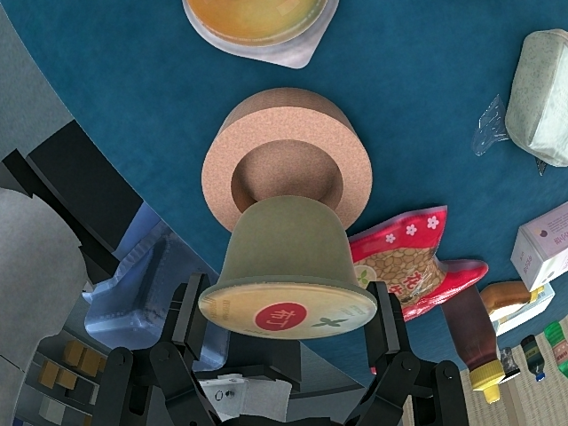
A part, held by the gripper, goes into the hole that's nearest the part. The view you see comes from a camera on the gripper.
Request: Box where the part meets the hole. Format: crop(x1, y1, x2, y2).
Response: crop(130, 50, 430, 350)
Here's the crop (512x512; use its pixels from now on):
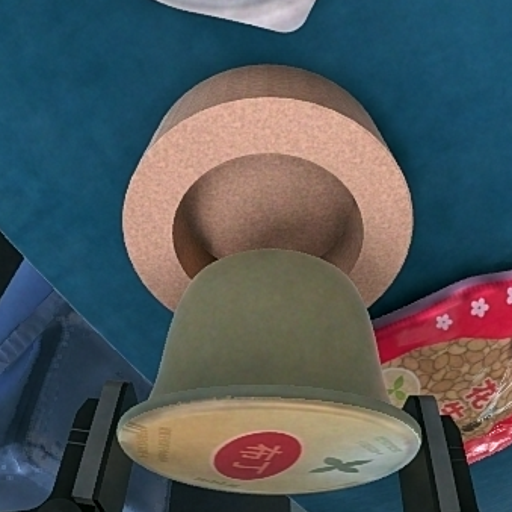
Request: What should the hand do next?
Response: Swing the part's tail end 10 degrees toward the viewer, pivoting on its leading end. Shift the part 1.0 mm to the left and 10.6 mm toward the viewer. Then push it straight in.
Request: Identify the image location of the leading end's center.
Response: (272, 305)
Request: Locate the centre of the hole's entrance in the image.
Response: (268, 241)
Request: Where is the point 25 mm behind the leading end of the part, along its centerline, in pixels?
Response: (270, 376)
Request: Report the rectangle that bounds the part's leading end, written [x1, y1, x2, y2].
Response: [186, 245, 357, 349]
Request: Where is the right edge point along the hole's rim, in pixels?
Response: (363, 240)
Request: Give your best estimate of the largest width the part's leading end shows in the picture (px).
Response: 171
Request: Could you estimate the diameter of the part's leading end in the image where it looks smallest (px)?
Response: 104
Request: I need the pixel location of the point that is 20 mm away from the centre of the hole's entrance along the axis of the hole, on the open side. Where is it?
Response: (268, 280)
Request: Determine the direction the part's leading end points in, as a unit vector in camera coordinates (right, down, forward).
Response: [0.03, -0.77, 0.64]
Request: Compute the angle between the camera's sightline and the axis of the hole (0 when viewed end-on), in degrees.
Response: 35
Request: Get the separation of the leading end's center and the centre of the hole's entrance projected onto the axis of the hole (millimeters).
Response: 19.1
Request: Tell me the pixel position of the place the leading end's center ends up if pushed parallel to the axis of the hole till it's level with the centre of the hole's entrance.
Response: (271, 266)
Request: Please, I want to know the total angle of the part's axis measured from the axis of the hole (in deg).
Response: 10
